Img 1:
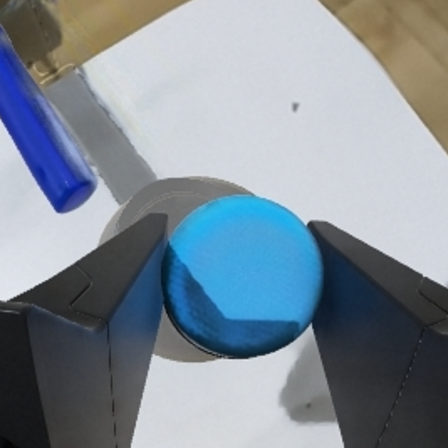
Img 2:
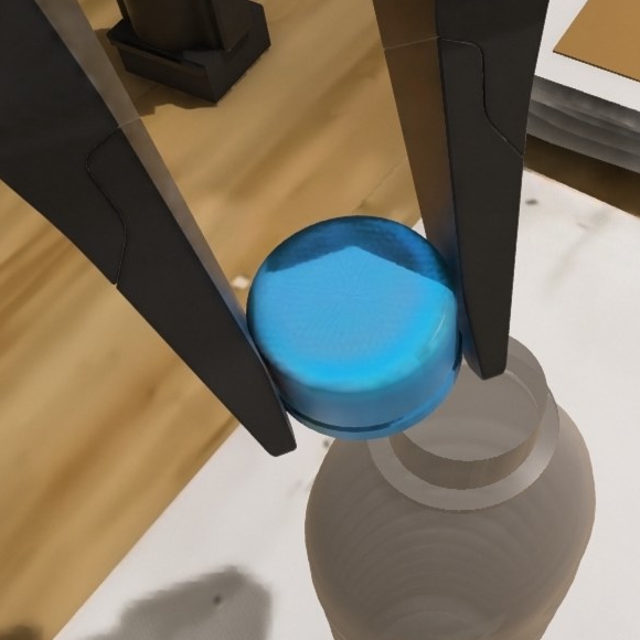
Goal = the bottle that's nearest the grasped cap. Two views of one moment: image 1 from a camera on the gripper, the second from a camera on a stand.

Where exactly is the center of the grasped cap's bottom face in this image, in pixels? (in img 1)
(235, 285)
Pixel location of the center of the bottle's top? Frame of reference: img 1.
(175, 232)
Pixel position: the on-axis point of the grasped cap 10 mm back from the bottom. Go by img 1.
(242, 278)
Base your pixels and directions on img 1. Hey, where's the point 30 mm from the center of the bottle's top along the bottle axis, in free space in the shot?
(163, 200)
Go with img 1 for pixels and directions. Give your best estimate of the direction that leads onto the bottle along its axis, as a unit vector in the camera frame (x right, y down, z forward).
[0.03, 0.28, 0.96]
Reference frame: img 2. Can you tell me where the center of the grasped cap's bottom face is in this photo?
(364, 350)
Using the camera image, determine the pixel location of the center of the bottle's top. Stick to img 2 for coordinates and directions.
(468, 390)
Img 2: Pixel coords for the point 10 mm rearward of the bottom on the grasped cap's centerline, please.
(355, 318)
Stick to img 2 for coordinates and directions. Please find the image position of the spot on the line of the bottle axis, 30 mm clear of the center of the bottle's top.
(470, 272)
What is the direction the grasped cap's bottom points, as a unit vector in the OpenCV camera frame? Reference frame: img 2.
[0.00, 0.44, 0.90]
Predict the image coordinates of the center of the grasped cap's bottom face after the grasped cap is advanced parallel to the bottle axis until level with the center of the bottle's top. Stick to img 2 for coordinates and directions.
(366, 361)
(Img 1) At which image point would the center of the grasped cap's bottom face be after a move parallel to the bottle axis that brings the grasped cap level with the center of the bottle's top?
(234, 286)
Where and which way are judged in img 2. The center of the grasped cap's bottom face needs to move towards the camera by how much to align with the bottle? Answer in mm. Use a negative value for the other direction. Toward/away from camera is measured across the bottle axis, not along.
+7.1
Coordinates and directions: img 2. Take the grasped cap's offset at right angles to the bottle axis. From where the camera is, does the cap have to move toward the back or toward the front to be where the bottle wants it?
front
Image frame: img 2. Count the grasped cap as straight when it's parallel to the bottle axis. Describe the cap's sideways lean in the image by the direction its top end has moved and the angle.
Left, 3°
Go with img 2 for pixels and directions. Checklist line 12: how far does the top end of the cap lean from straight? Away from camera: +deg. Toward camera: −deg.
-5°
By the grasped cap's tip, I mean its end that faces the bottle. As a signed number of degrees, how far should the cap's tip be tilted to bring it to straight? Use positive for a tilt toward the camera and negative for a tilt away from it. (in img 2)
+5°
